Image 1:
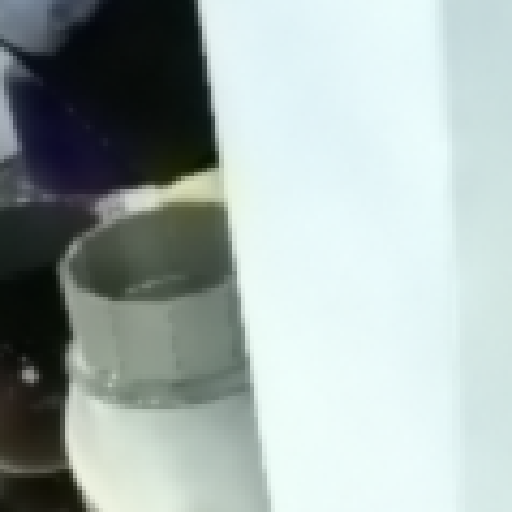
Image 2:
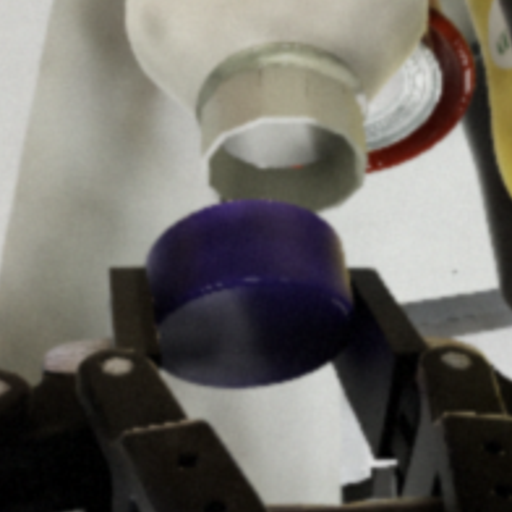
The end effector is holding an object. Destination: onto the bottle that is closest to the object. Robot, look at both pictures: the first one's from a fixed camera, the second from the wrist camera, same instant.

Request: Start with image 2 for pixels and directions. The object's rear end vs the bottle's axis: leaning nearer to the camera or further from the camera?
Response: nearer
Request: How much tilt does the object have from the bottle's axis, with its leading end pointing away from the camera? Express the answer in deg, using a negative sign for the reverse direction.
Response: 3
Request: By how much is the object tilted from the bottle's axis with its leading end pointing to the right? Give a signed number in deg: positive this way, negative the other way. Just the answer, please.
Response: -6
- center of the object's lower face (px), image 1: (160, 143)
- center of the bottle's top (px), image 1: (165, 250)
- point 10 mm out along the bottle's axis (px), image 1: (156, 196)
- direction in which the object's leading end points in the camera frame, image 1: [0.18, 0.88, 0.44]
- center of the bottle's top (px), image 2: (283, 172)
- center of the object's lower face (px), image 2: (242, 264)
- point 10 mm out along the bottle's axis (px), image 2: (285, 211)
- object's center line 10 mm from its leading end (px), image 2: (247, 307)
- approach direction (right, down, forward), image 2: [0.11, -0.83, 0.55]
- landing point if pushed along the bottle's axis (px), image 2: (242, 173)
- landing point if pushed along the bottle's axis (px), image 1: (181, 272)
